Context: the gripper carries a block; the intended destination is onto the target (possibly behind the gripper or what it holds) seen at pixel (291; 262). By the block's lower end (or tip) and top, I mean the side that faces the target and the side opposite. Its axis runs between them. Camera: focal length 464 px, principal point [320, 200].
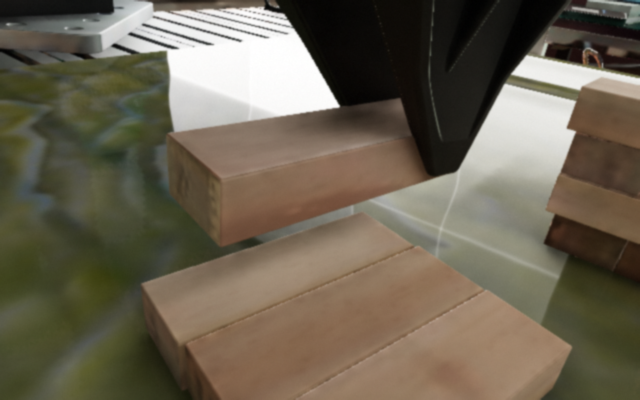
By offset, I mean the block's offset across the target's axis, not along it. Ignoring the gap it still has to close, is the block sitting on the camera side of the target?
No
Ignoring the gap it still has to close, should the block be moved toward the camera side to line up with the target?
Yes
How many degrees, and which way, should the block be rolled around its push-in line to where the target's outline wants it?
1.6° clockwise.
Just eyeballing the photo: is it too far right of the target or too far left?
It's too far right.
